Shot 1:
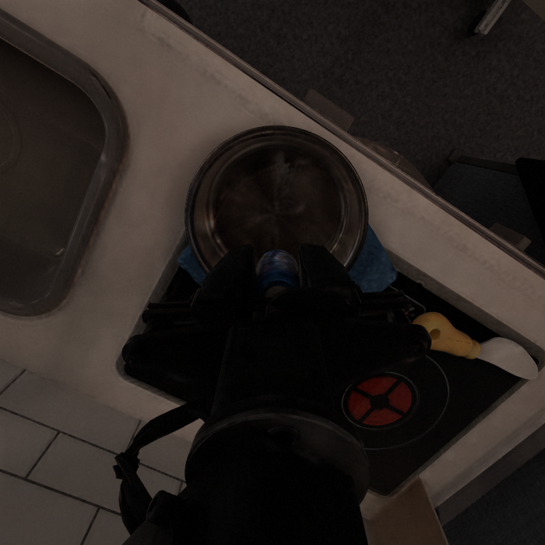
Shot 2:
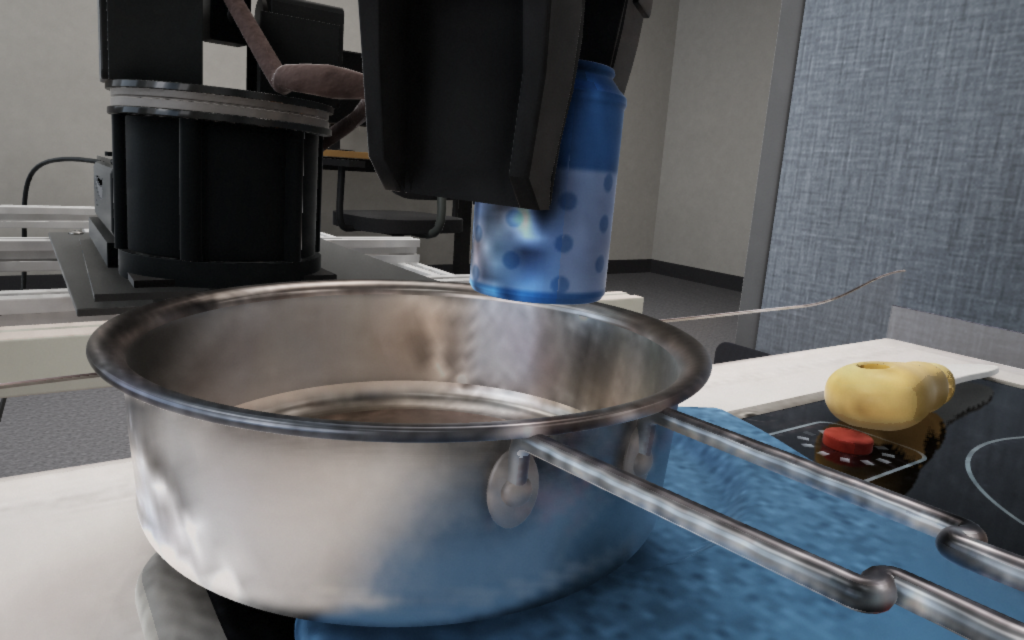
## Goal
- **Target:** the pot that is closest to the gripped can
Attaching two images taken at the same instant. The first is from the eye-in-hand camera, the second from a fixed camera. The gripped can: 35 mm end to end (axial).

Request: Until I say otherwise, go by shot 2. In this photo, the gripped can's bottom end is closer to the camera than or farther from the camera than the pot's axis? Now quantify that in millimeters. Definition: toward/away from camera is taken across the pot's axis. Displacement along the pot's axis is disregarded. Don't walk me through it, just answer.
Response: Closer, 8.6 mm
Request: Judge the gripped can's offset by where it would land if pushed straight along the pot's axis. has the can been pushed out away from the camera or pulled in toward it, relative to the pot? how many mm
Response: pulled in toward the camera, 8.6 mm
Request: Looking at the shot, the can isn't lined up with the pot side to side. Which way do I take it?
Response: Left
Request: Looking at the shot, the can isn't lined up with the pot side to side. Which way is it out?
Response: Right
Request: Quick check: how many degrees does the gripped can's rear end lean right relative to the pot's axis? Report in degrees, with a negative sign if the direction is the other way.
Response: +0.7
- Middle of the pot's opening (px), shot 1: [275, 224]
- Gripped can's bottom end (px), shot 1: [277, 267]
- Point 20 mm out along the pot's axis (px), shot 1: [275, 235]
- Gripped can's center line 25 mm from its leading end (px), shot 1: [277, 288]
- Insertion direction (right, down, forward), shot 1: [0.02, -0.40, 0.92]
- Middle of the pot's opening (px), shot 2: [415, 326]
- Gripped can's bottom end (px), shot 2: [536, 292]
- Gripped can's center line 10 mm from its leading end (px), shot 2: [541, 229]
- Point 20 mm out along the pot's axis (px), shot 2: [419, 210]
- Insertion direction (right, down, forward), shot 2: [-0.07, 0.98, 0.21]
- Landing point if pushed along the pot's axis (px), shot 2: [532, 345]
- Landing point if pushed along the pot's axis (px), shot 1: [277, 262]
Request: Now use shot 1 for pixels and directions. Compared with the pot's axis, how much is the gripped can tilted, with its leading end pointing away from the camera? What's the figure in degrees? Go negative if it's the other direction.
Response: -0.3
